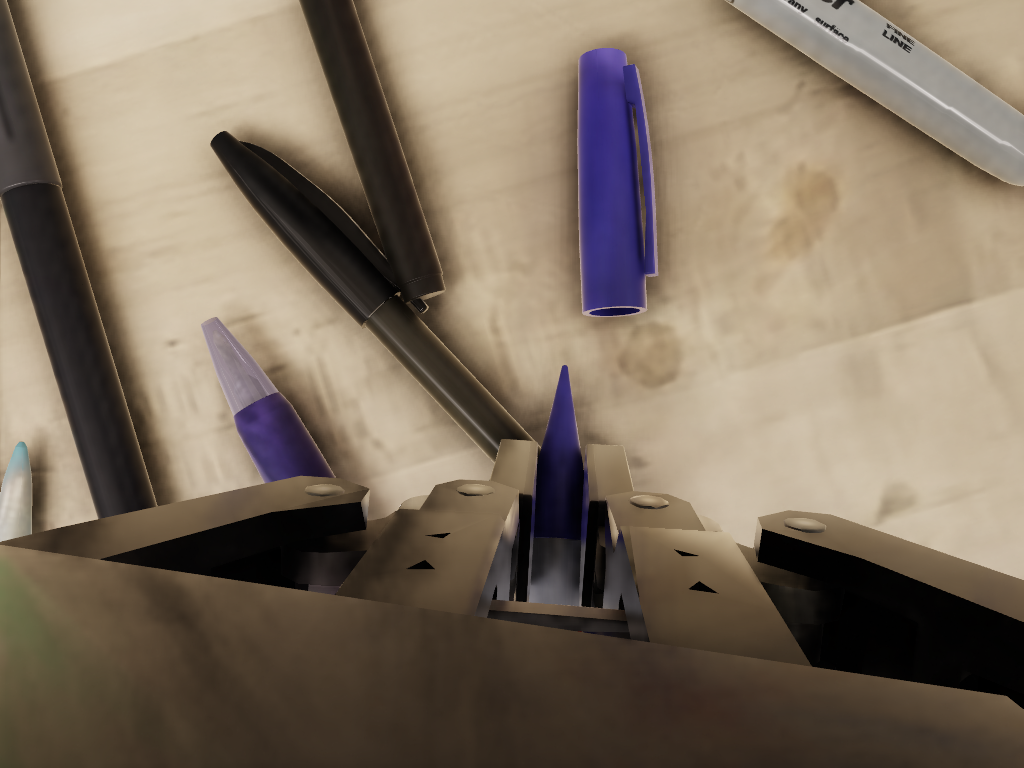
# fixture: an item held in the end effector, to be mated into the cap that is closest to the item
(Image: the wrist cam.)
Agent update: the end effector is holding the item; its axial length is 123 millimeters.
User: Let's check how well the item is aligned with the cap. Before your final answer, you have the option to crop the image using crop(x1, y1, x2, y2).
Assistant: crop(440, 220, 710, 490)
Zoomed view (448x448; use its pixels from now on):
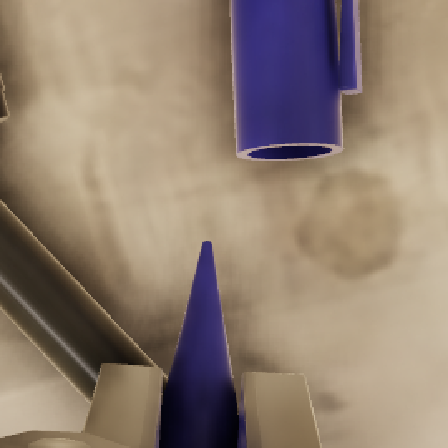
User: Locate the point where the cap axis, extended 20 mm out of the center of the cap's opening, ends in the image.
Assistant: (298, 333)
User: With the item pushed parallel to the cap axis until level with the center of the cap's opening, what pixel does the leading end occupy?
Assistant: (203, 157)
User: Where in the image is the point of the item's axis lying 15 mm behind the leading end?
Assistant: (201, 373)
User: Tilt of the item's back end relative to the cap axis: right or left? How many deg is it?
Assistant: 5° left
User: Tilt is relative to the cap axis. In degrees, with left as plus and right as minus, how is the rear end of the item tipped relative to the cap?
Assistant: +5°
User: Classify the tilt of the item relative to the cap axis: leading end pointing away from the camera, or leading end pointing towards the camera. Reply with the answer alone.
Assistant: away
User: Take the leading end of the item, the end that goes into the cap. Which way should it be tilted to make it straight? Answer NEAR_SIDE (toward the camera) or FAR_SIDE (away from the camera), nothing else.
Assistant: NEAR_SIDE
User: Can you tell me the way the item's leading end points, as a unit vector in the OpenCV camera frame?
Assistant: [0.06, -0.96, 0.27]
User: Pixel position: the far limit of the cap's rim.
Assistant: (288, 158)
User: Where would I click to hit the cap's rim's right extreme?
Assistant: (332, 150)
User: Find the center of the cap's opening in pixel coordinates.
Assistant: (289, 152)
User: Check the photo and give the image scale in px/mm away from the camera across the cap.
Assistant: 1.4
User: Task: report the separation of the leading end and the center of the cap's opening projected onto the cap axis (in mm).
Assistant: 9
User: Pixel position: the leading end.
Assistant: (207, 241)
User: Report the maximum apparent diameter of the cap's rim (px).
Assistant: 86
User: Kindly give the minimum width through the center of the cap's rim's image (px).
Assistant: 13
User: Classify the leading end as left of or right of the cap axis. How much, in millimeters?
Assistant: 10 mm left
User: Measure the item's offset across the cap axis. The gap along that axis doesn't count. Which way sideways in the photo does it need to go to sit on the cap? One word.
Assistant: right
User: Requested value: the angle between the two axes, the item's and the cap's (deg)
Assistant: 12
